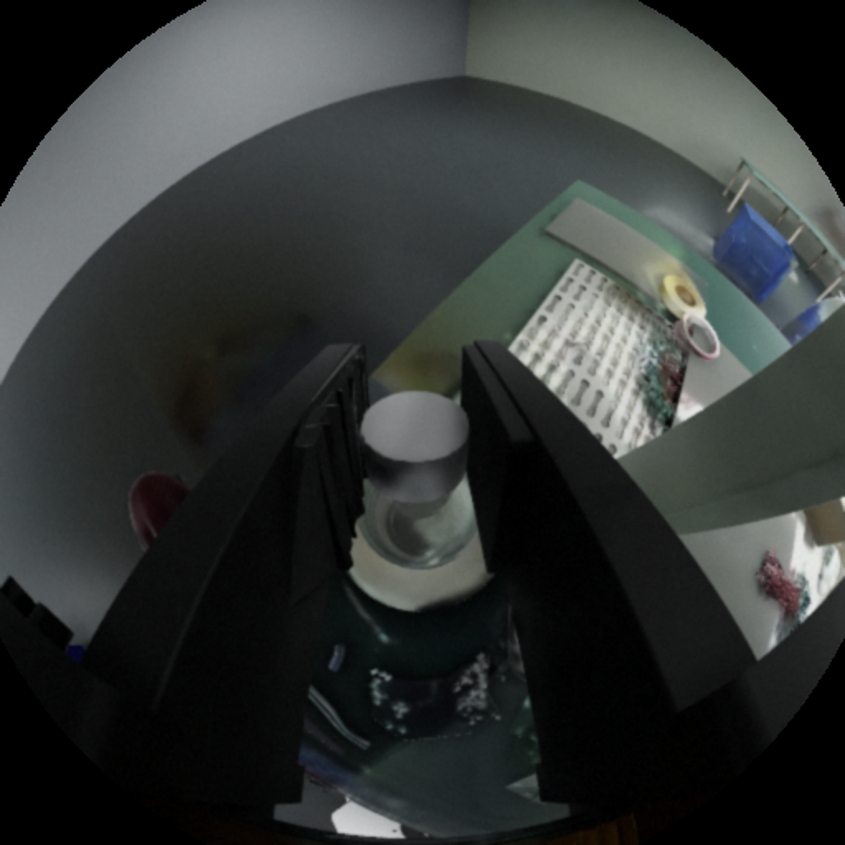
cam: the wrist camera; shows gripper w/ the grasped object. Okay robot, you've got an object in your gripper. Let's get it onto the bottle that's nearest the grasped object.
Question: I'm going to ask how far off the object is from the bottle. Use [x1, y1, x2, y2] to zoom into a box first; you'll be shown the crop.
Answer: [340, 370, 520, 550]
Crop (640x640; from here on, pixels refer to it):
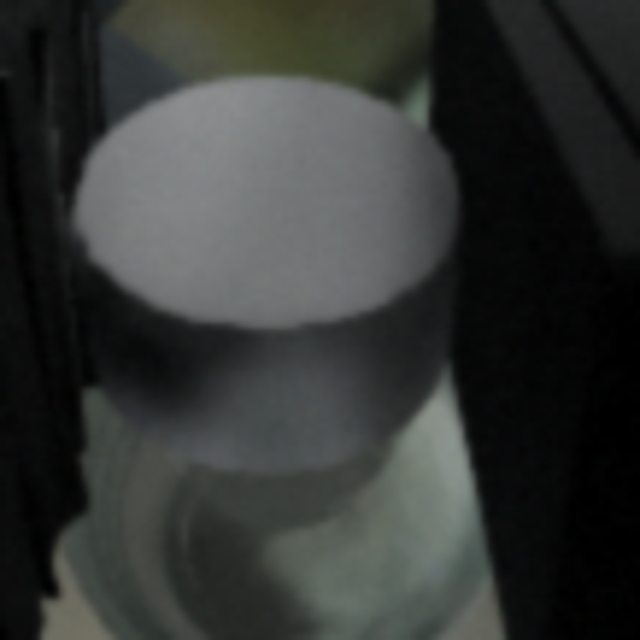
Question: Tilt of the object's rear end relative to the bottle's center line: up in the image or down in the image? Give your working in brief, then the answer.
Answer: Lower end at [269, 337]
10 mm back along its center line: [267, 230]
If it were straight, that would be at [266, 297]
The difference has a component of 73.4 px up in the image
At about 15.26 px/mm, that's 73.4 / 15.26 = 4.8 mm
Its rear end leans asin(4.8 / 10) = 29° that way, so its lower end points down in the image
So: up
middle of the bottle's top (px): [281, 380]
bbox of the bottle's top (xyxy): [146, 252, 416, 514]
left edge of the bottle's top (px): [144, 379]
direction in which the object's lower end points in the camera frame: [0.00, 0.77, 0.64]
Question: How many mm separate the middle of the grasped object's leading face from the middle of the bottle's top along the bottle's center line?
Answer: Hard to tell from nearly end-on: roughly 6 to 17 mm. A look from the side would settle it.
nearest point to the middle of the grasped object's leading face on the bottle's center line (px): [279, 340]
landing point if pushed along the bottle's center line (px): [272, 377]
